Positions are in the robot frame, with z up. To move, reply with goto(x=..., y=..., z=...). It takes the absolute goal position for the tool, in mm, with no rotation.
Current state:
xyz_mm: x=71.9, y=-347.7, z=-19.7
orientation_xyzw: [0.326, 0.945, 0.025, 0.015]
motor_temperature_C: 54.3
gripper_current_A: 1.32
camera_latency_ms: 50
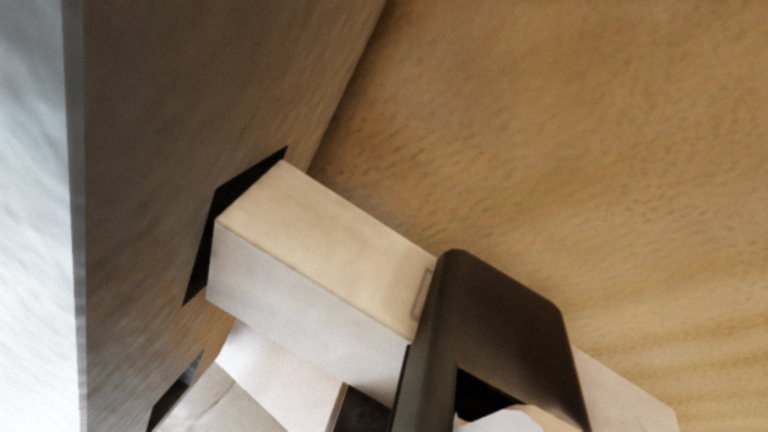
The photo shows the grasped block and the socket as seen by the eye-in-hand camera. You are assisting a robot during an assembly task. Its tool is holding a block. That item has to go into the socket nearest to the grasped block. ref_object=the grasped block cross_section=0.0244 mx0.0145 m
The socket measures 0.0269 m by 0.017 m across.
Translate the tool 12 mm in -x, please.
goto(x=59.9, y=-347.7, z=-19.7)

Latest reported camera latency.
50 ms
